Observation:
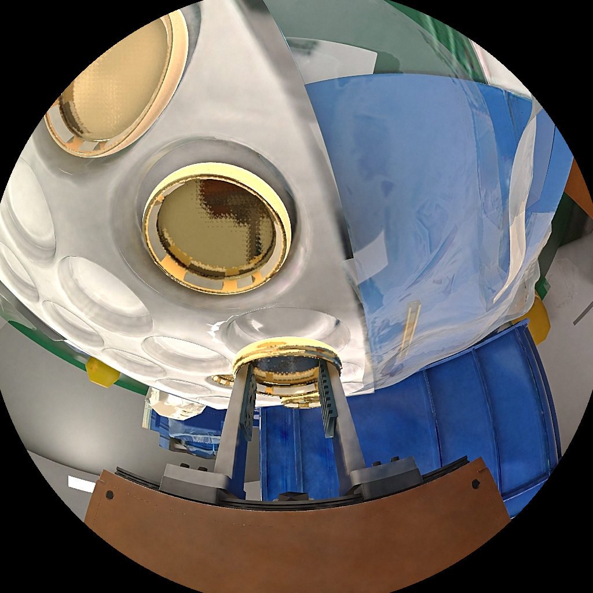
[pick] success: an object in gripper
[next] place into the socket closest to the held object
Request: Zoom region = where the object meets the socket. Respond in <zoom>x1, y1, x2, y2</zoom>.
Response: <zoom>170, 230, 380, 440</zoom>
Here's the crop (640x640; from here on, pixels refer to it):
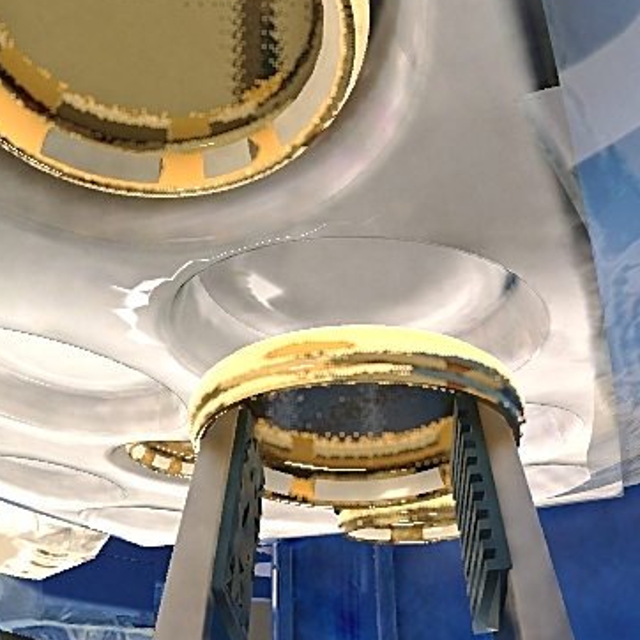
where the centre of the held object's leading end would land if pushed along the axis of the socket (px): (354, 340)
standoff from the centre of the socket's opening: 16.2 mm
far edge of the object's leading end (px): (358, 470)
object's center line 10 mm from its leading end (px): (358, 455)
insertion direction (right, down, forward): [-0.05, -0.79, 0.61]
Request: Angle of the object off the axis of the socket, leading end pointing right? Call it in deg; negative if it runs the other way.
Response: 0
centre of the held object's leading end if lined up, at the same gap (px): (359, 417)
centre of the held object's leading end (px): (356, 410)
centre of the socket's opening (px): (357, 348)
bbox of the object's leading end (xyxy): [195, 319, 516, 470]
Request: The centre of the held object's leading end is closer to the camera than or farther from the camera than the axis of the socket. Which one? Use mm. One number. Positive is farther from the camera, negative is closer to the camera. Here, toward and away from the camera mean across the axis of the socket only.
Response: -4.0
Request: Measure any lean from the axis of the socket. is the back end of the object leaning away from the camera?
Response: no
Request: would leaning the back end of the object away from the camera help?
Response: yes
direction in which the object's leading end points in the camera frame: [-0.05, -0.70, 0.71]
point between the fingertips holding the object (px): (357, 442)
